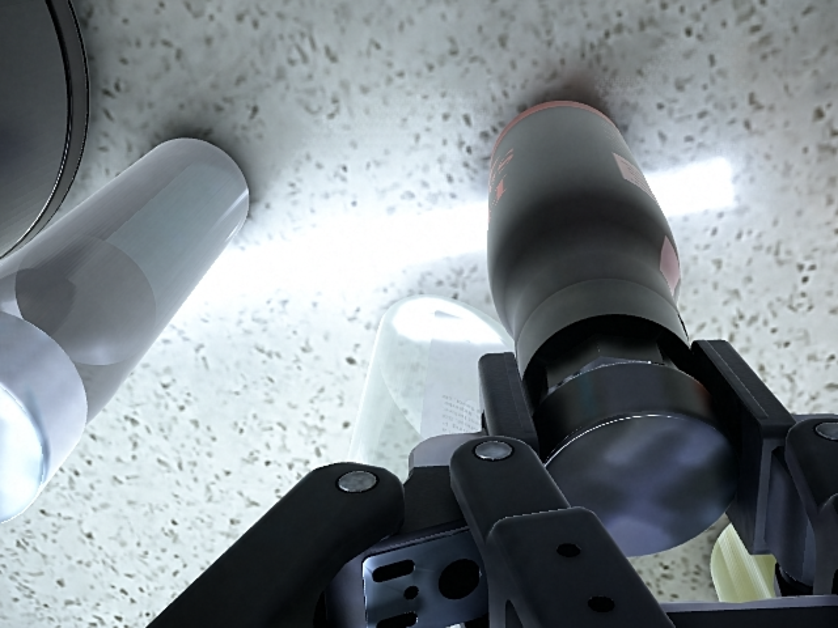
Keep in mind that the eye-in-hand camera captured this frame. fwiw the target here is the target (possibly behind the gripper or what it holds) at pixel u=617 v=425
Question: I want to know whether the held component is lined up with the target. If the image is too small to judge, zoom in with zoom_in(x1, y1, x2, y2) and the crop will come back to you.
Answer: zoom_in(500, 250, 800, 550)
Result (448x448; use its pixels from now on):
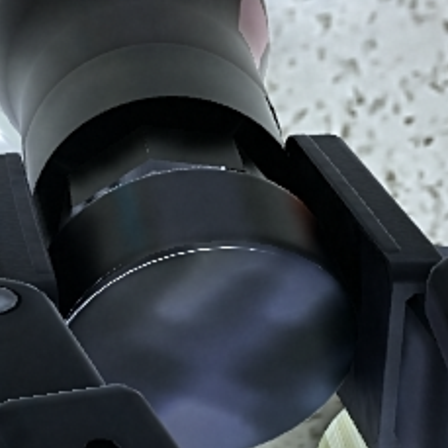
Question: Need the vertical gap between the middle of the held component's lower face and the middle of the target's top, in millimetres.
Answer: 3.9 mm
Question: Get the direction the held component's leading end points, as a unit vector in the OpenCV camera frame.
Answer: [-0.02, -0.57, 0.82]
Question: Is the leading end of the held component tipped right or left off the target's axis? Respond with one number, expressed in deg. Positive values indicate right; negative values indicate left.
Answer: -3
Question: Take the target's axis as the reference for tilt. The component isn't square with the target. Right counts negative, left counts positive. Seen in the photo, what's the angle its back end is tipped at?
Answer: -3°
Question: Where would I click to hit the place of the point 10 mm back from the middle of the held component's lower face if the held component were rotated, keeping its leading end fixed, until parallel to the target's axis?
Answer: [191, 330]
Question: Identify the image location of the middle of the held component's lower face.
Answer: [179, 279]
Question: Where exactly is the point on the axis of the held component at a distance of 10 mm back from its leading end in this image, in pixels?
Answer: [199, 343]
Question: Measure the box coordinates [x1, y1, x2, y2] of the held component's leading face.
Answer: [34, 163, 327, 381]
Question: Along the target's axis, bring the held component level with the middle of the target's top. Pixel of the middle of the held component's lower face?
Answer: [175, 260]
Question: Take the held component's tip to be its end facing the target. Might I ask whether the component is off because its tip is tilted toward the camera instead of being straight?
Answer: Yes
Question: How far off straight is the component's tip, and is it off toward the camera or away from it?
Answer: 11°, toward the camera
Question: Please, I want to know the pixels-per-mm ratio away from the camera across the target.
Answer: 7.5
